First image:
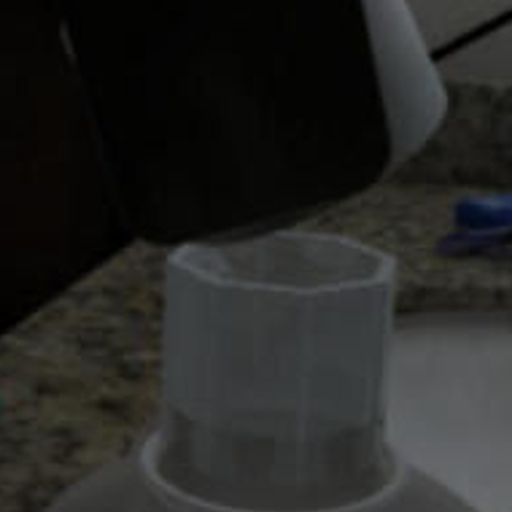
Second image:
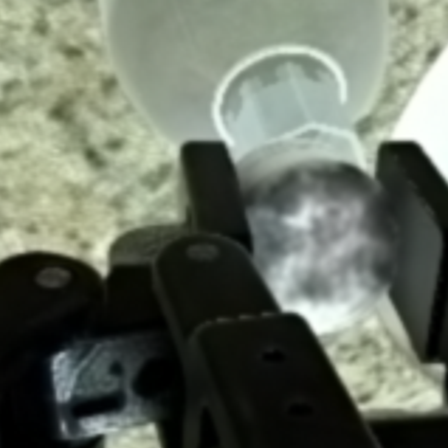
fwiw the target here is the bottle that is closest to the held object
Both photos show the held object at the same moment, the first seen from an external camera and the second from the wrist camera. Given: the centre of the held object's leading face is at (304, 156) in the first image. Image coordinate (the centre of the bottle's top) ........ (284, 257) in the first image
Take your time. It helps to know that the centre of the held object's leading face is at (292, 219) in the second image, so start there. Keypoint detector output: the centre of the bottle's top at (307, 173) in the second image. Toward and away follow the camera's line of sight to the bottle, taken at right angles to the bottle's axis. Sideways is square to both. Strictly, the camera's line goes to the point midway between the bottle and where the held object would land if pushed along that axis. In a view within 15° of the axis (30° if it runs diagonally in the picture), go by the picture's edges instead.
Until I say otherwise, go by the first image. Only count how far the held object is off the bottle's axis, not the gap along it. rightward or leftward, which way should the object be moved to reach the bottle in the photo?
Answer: leftward
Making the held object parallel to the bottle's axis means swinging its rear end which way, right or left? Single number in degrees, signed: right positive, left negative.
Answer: 27
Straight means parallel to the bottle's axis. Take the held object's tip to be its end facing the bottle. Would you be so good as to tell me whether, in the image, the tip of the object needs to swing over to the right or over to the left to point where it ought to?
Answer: It needs to swing 27° over to the left.
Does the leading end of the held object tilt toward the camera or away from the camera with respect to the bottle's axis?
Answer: Away
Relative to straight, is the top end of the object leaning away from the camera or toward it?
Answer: It leans 11 degrees toward the camera.
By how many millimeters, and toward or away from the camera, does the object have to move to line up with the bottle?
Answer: 5.2 mm away from the camera.
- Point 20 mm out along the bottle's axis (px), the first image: (292, 56)
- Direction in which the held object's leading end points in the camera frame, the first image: [0.43, 0.84, 0.34]
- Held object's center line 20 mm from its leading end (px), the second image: (314, 249)
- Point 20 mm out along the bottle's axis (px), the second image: (335, 248)
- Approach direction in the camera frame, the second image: [-0.09, -0.55, 0.83]
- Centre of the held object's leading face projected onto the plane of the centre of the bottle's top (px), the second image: (278, 177)
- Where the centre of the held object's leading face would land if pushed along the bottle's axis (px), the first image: (299, 273)
